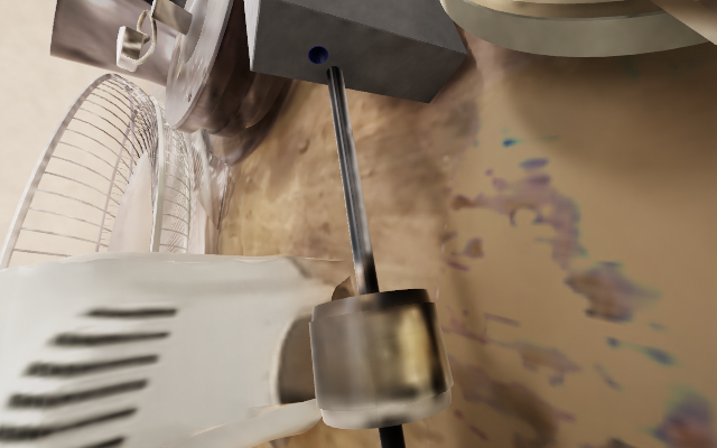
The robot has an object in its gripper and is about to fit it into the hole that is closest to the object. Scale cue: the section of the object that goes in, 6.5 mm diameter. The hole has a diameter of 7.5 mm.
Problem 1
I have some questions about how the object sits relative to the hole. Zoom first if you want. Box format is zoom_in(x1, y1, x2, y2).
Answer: zoom_in(240, 30, 360, 150)
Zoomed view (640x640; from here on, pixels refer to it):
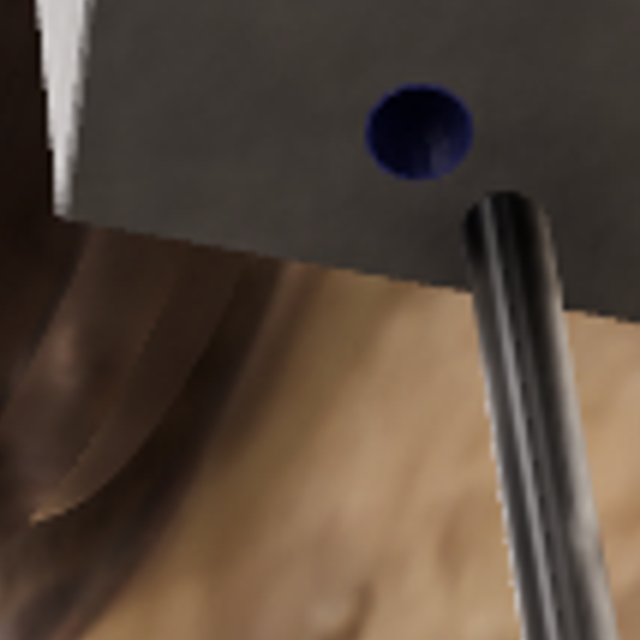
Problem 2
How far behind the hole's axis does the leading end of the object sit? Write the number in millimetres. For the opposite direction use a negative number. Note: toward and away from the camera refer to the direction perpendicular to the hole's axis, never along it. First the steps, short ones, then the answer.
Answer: Leading end at [503, 218], hole at [419, 133]
Gap along the axis ≈ 5.4 mm
Pushed straight in, it lands at [491, 167]
Its miss has a component of 48.7 px away from the viewer
Scale that way ≈ 11.48 px/mm
Offset = 48.7 / 11.48 = 4.2 mm
Final answer: 4.2
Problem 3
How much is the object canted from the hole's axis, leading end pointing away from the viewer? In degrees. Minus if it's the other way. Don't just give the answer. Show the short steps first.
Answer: Leading end at [503, 218]
30 mm back along its center line: [555, 547]
If it were straight, that would be at [576, 537]
The difference has a component of 5.7 px away from the viewer
At about 9.14 px/mm, that's 5.7 / 9.14 = 0.6 mm
Its rear end leans asin(0.6 / 30) = 1° that way, so its leading end points toward the viewer
Final answer: -1
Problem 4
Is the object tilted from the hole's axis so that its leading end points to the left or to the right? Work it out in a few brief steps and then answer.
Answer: Leading end at [503, 218]
30 mm back along its center line: [555, 547]
If it were straight, that would be at [576, 537]
The difference has a component of 22.6 px to the left
At about 14.35 px/mm, that's 22.6 / 14.35 = 1.6 mm
Its rear end leans asin(1.6 / 30) = 3° that way, so its leading end points to the right
Final answer: right
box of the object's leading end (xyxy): [460, 183, 545, 252]
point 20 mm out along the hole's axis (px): [462, 338]
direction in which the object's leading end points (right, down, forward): [-0.15, -0.93, 0.33]
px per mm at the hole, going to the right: 13.4
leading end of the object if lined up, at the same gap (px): [430, 186]
